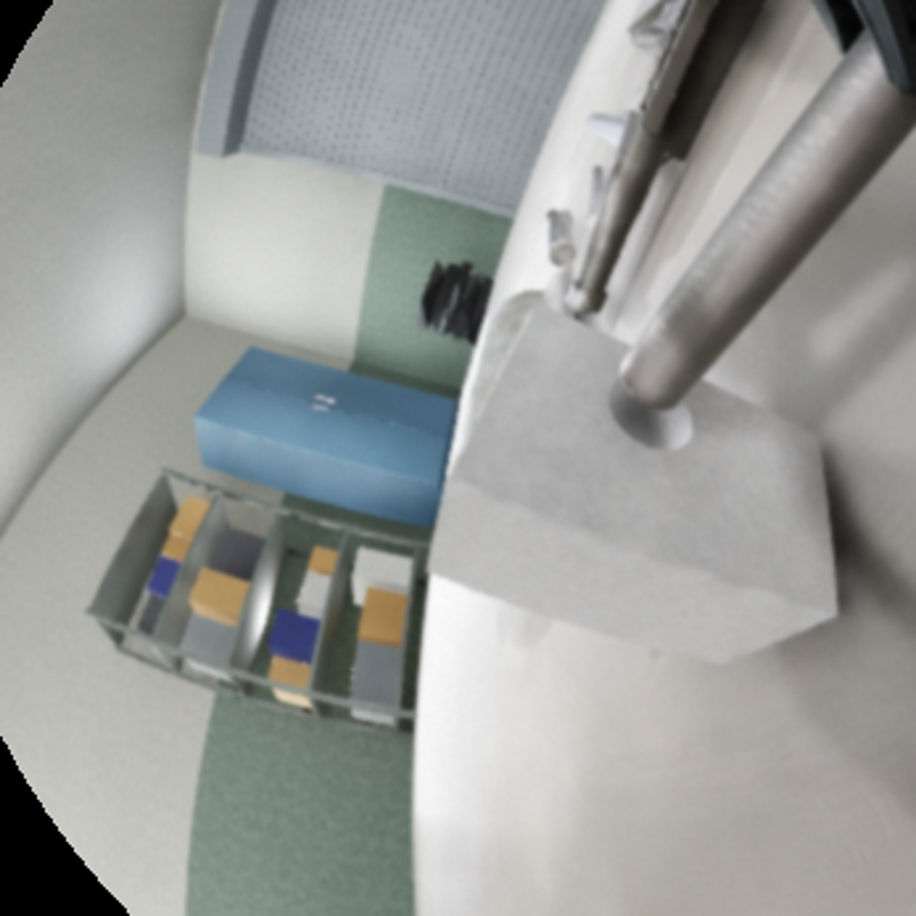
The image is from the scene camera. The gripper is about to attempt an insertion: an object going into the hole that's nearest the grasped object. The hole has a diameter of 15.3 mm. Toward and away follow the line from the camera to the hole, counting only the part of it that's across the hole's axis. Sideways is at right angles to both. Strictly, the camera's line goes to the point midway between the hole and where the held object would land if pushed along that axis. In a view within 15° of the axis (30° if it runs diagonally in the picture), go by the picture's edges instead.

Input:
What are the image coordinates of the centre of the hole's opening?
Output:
(651, 410)
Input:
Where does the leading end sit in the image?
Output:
(649, 384)
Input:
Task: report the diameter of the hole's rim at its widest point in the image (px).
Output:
93 px
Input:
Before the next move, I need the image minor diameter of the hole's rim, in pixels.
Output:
62 px
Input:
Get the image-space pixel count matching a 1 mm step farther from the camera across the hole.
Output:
4.1
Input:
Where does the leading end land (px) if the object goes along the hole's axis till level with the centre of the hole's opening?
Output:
(634, 406)
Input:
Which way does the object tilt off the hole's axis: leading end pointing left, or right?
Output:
Left
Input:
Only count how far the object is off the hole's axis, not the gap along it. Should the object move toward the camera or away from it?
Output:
away
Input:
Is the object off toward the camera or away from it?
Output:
toward
